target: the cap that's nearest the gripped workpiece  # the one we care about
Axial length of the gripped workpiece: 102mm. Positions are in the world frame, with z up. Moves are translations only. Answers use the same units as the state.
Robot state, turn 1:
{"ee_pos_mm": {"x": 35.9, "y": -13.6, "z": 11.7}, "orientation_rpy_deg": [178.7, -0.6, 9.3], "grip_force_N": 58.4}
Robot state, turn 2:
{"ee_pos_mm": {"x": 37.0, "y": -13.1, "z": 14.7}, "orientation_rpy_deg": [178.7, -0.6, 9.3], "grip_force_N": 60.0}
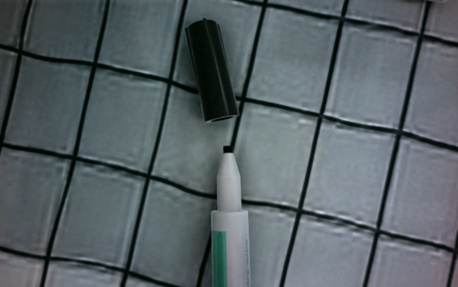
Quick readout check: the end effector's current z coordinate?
14.7
